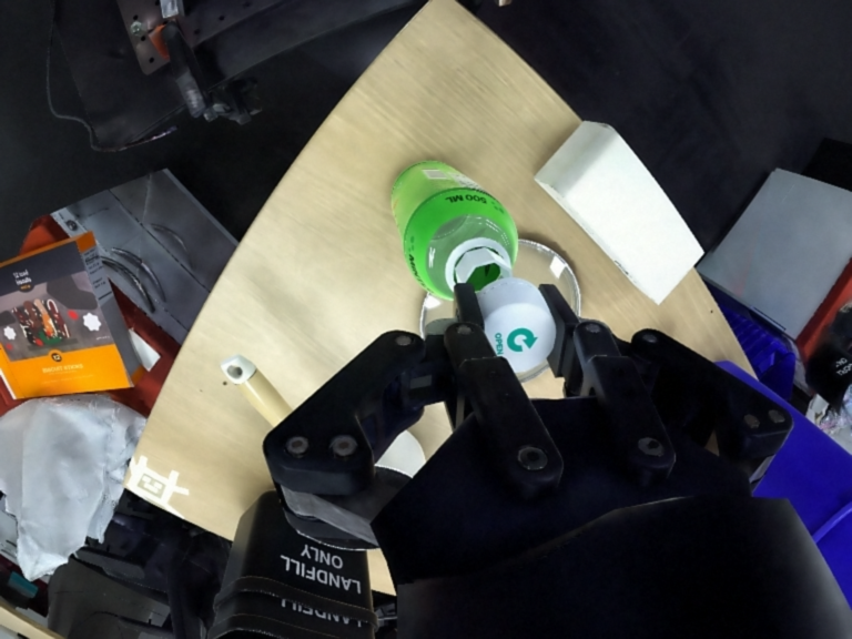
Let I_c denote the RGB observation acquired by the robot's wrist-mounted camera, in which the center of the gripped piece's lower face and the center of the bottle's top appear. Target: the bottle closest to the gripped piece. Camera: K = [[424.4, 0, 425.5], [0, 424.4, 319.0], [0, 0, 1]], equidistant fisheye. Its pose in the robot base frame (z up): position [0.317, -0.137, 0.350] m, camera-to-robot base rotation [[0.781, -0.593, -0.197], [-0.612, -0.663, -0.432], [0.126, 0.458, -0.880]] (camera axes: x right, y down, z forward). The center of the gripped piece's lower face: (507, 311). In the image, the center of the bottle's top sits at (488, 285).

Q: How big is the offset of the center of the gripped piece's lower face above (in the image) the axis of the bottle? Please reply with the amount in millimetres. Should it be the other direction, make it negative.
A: -0.3

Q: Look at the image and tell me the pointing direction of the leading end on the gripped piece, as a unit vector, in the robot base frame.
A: [0.13, -0.04, -0.99]

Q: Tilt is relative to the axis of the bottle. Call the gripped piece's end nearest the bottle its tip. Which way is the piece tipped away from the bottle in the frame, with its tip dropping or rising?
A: rising

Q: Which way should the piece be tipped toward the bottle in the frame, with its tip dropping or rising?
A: dropping

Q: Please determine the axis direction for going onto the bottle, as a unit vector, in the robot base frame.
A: [0.00, 0.00, -1.00]

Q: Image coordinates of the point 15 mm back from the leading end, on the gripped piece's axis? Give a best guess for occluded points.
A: (514, 332)

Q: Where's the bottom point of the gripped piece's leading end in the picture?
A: (504, 343)

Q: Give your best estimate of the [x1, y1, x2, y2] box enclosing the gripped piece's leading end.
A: [469, 277, 544, 343]

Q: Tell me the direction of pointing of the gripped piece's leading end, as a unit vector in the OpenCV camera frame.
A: [0.00, -0.50, 0.86]

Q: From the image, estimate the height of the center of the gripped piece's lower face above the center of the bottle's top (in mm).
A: 25.5

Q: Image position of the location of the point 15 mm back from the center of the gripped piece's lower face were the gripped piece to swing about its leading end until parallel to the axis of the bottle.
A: (519, 330)

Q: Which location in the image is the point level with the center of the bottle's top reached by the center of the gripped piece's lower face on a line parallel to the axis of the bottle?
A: (490, 286)
